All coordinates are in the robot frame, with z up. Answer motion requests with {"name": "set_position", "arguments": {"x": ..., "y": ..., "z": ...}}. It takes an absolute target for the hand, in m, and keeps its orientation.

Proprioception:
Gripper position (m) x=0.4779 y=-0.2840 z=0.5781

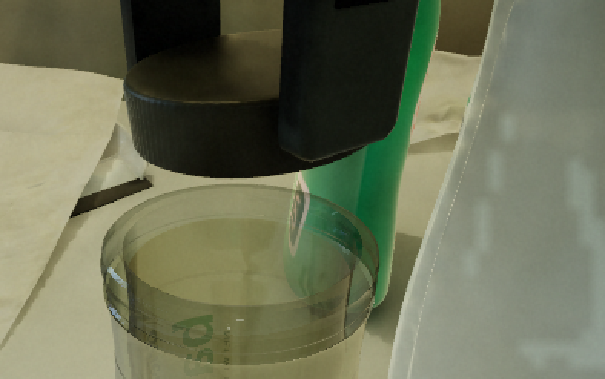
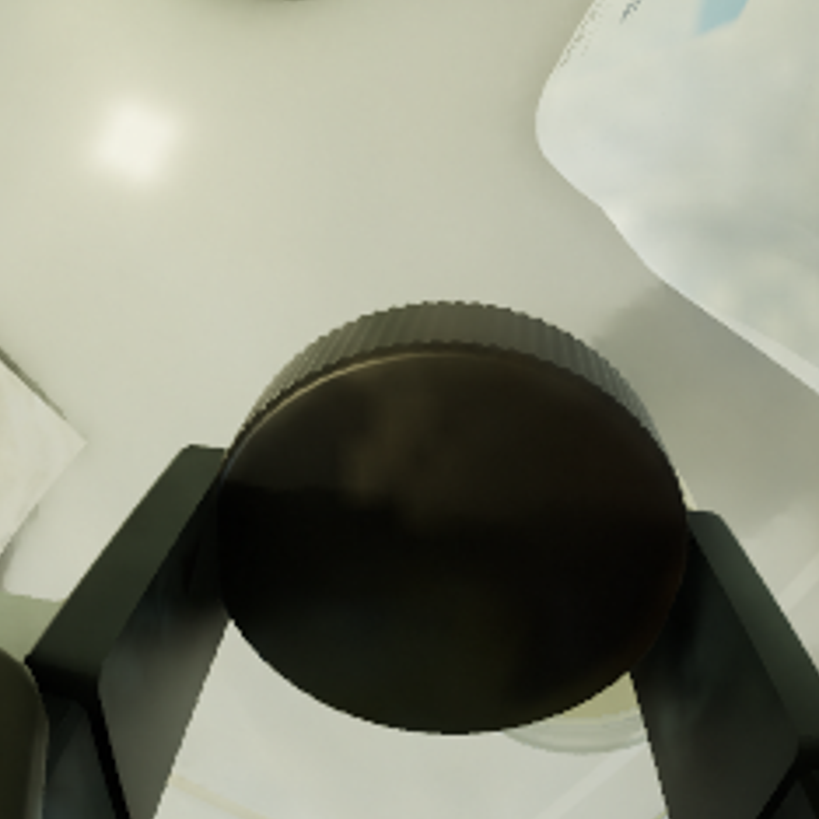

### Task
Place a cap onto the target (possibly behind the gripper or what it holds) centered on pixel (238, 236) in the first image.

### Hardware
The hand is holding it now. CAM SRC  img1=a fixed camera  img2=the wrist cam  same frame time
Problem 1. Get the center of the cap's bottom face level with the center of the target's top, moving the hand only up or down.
{"name": "set_position", "arguments": {"x": 0.4779, "y": -0.2840, "z": 0.5713}}
